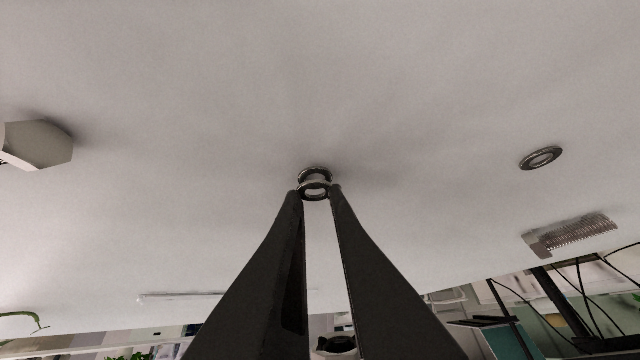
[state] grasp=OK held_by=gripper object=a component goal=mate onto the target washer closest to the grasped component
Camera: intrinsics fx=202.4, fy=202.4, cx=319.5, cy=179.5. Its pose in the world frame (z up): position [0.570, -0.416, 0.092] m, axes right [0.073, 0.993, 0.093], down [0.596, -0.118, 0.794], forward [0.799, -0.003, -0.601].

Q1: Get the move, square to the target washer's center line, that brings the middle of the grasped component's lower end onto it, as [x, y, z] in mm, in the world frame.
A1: [2.0, 0.7, 0.0]

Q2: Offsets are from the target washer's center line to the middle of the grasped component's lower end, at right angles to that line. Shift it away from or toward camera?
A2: Away

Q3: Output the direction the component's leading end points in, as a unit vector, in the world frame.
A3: [-0.05, 0.01, -1.00]

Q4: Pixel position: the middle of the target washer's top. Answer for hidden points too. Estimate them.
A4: (315, 179)

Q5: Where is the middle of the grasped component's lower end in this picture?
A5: (314, 189)

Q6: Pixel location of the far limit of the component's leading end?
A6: (315, 198)

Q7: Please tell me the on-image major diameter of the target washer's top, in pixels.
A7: 35 px

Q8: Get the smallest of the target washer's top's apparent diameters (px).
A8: 21 px

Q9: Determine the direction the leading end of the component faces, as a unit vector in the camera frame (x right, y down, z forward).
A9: [-0.09, -0.83, 0.56]

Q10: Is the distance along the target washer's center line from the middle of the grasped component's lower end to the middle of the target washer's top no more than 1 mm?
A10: no

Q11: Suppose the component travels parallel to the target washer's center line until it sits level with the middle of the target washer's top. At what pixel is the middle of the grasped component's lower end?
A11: (313, 177)
